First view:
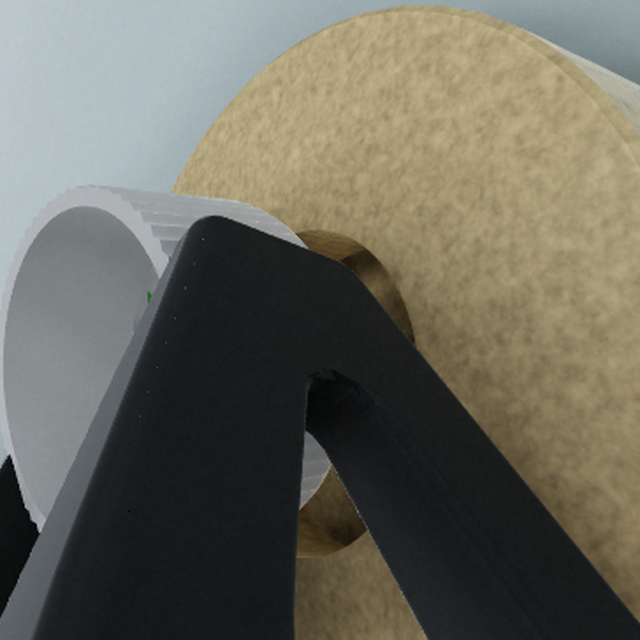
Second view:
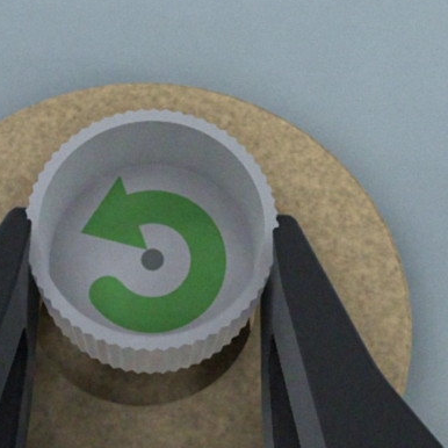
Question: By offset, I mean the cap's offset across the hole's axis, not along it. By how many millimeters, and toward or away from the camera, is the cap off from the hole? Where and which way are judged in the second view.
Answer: 1 mm away from the camera.

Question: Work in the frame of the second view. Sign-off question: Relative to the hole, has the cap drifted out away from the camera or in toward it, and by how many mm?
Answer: Out away from the camera, 1 mm

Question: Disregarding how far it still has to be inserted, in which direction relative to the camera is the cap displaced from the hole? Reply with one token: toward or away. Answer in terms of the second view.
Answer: away

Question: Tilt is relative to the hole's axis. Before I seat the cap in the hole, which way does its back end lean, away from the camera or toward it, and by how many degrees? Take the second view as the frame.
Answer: Toward the camera, by 10 degrees.

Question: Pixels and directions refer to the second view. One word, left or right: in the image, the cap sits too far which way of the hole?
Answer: right
